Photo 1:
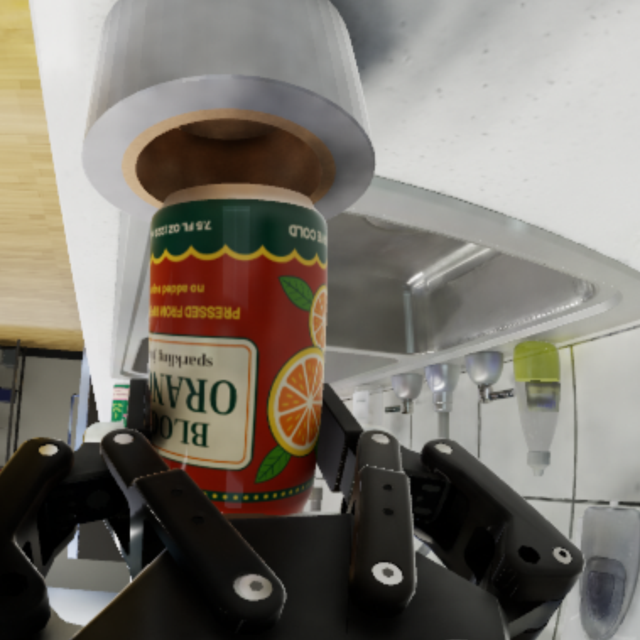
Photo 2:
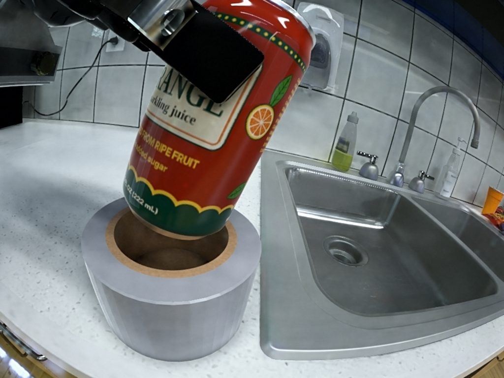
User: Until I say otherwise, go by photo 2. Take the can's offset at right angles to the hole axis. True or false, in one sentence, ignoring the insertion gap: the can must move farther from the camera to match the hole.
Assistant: False, it must not move farther from the camera.
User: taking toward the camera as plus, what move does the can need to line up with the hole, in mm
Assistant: +3.2 mm
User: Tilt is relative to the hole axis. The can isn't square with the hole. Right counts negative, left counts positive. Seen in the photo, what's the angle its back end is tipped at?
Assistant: -16°
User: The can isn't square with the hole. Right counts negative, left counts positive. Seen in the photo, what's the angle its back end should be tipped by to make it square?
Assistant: 16°
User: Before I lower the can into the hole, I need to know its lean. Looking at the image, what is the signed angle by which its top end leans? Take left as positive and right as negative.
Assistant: -16°
